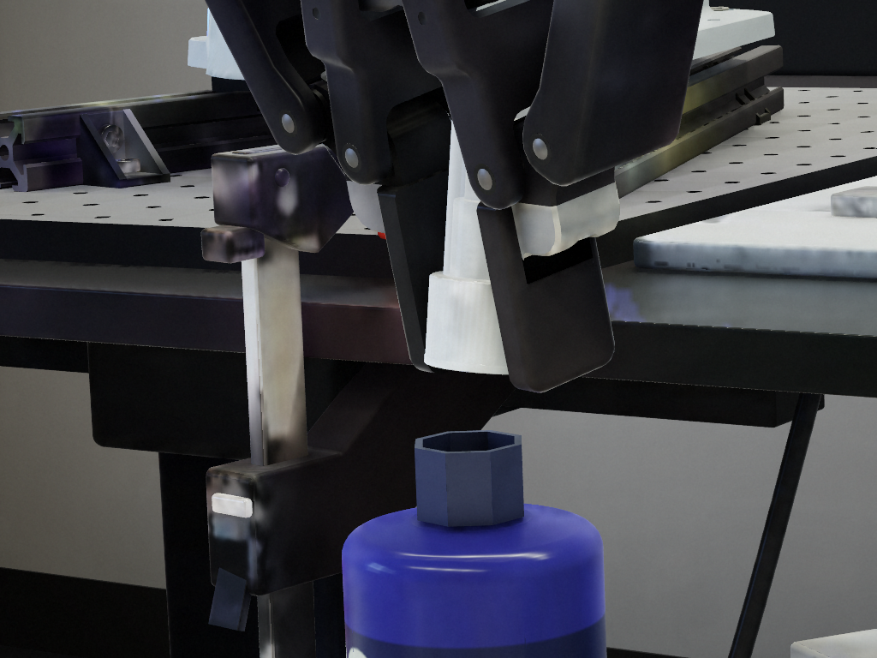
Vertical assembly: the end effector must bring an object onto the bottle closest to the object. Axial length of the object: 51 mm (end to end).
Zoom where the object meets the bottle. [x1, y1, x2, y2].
[360, 220, 620, 480]
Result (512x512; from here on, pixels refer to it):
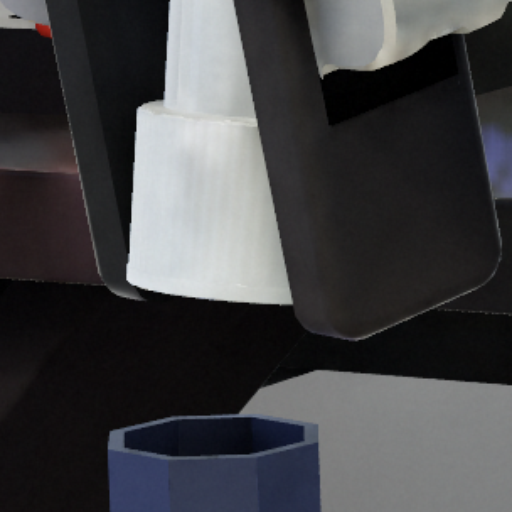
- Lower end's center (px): (269, 287)
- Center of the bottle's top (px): (214, 436)
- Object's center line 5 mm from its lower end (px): (271, 236)
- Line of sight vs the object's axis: 83.4°
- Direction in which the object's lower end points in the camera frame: [-0.05, 0.99, 0.10]
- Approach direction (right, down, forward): [0.04, 0.98, 0.17]
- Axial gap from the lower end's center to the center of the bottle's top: 15.2 mm
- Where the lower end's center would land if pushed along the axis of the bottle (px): (274, 440)
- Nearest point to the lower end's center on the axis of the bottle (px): (208, 284)
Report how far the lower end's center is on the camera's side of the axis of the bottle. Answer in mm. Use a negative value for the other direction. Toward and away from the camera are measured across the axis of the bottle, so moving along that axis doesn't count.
+3.1
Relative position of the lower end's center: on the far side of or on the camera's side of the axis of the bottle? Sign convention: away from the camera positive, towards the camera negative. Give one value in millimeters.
-3.1
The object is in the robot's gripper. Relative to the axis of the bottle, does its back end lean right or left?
Right
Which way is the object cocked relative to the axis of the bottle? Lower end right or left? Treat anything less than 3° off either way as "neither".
Left
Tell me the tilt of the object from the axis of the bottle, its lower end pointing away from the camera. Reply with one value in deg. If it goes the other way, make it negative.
-3.9
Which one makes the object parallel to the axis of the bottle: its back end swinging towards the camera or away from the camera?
Towards
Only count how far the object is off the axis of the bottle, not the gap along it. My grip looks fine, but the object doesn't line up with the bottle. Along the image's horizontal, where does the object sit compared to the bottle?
To the right of it.
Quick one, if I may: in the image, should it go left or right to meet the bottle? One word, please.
left
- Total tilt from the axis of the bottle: 6.2°
